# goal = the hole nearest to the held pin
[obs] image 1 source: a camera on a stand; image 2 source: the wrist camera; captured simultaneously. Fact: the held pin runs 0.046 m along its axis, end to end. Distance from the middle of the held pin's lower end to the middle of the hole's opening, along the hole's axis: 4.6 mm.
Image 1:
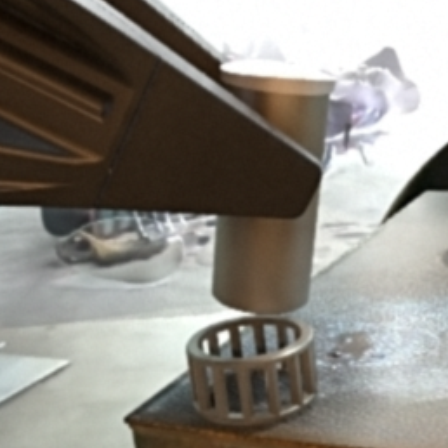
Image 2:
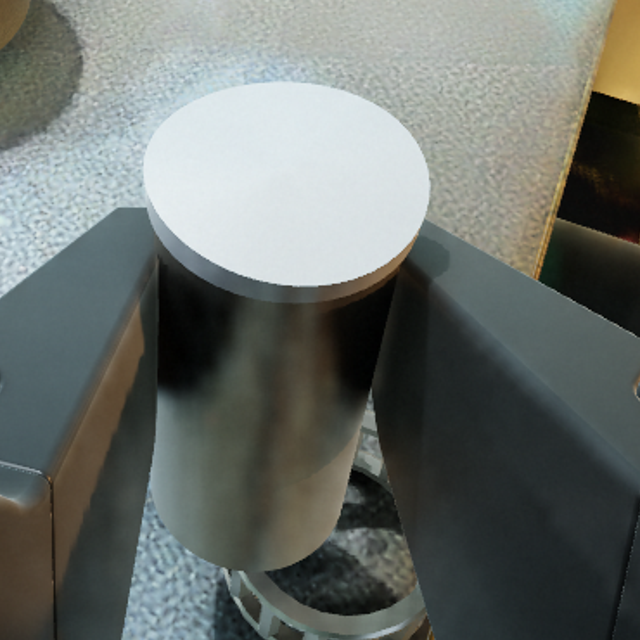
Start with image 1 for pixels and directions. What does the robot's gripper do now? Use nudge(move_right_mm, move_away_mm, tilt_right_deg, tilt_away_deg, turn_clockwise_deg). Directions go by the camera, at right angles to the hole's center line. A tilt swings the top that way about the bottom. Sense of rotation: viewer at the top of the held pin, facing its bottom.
nudge(-3.0, -9.7, -10, 3, 0)
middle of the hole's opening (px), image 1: [249, 336]
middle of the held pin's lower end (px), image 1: [260, 296]
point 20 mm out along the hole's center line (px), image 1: [238, 238]
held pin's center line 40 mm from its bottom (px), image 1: [276, 100]
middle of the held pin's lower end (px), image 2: [246, 482]
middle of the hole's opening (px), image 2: [340, 513]
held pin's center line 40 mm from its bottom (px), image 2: [279, 220]
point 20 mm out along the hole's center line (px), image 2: [363, 443]
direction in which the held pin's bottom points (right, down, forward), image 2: [0.00, 0.72, 0.69]
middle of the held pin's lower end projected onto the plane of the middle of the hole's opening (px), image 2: [244, 497]
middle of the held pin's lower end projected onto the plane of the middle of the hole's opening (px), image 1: [262, 317]
